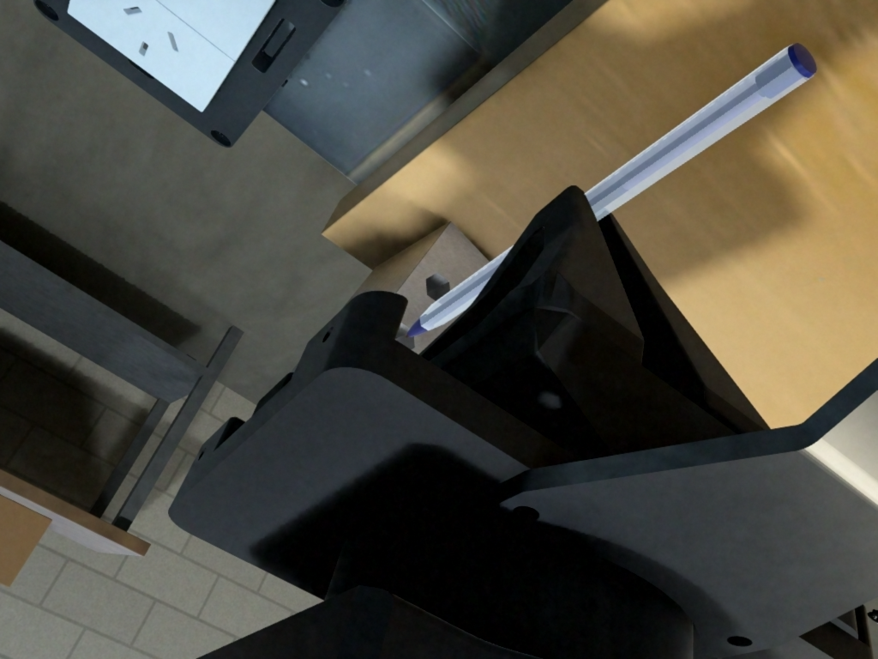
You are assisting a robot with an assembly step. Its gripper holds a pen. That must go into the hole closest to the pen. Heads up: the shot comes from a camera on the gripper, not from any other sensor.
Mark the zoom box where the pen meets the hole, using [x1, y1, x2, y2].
[360, 280, 480, 400]
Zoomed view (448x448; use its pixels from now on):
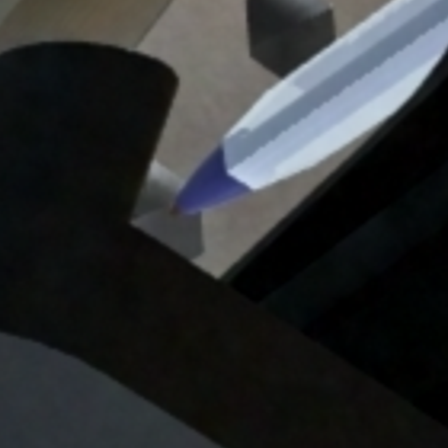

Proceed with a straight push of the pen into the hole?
No. Swing the pen's rear end 7 degrees toward the bottom of the picture and 3 degrees toward the viewer, pivoting on its leading end. Shift the pen 2.2 mm away from the viewer. Then push it straight in.

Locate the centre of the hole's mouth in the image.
(154,219)

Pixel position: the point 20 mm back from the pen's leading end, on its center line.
(293,127)

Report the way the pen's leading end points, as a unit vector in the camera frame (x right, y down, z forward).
[-0.53, 0.35, 0.77]

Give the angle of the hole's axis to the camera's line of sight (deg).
33

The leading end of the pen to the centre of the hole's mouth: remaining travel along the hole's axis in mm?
6.7 mm

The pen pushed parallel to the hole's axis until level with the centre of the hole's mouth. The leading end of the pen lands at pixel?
(135,227)
